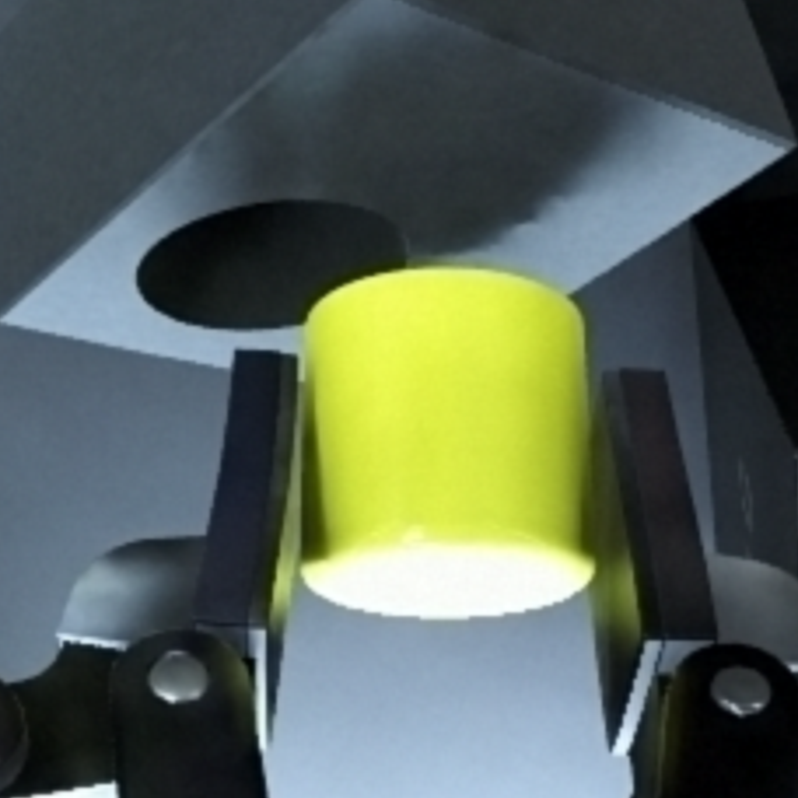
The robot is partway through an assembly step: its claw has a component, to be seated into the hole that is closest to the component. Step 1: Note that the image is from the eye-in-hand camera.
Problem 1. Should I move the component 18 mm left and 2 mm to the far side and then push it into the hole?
Not yet. Swing the component's back end 10 degrees right, pivoting on its leading end. Then make that move, and push it straight in.
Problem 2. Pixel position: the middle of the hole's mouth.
(273, 270)
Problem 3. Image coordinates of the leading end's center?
(444, 329)
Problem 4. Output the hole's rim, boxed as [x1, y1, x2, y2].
[135, 200, 408, 330]
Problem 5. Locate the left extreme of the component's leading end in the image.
(306, 331)
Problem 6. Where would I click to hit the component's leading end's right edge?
(583, 326)
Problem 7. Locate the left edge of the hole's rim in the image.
(138, 291)
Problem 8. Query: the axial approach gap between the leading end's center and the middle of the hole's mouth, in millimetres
12
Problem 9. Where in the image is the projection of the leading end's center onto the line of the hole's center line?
(287, 365)
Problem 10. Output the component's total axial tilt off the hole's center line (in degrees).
10
